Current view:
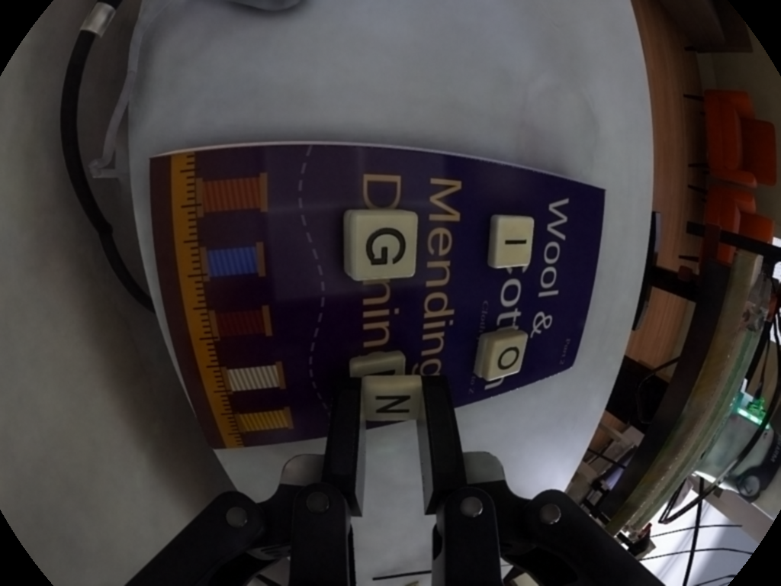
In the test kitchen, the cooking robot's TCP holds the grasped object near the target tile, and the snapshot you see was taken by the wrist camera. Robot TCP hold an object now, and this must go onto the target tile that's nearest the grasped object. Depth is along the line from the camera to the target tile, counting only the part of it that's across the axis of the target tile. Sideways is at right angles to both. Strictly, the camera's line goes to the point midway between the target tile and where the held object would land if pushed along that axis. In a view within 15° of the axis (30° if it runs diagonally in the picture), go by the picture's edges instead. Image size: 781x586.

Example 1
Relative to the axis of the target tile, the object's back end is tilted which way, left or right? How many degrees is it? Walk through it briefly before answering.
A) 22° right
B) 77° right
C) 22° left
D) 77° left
Leading end at (392, 394)
10 mm back along its center line: (393, 418)
If it were straight, that would be at (403, 412)
The difference has a component of 11.8 px left
At about 3.19 px/mm, that's 11.8 / 3.19 = 3.7 mm
Its back end leans asin(3.7 / 10) = 22° that way, so its leading end points right
Final answer: C
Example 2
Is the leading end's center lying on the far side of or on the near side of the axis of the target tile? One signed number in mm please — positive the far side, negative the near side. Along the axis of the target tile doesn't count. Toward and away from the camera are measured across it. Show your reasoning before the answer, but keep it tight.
Leading end at (392, 394), target tile at (379, 383)
Gap along the axis ≈ 6.2 mm
Pushed straight on, it lands at (386, 384)
Its miss has a component of 4.5 px to the far side
Scale that way ≈ 2.17 px/mm
Offset = 4.5 / 2.17 = 2.1 mm
Final answer: 2.1
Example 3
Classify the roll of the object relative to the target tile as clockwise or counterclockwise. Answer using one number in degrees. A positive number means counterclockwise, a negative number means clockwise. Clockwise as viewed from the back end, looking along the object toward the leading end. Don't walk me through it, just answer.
3
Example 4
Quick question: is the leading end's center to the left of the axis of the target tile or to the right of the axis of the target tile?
right
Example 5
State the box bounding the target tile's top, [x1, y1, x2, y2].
[351, 354, 406, 409]
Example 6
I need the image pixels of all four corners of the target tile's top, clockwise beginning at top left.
(351, 364), (406, 354), (404, 399), (354, 409)
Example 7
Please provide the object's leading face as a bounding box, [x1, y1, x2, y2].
[362, 374, 422, 412]
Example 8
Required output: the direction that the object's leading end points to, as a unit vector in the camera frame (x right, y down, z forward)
[-0.02, -0.49, 0.87]
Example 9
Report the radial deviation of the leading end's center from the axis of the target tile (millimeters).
2.6
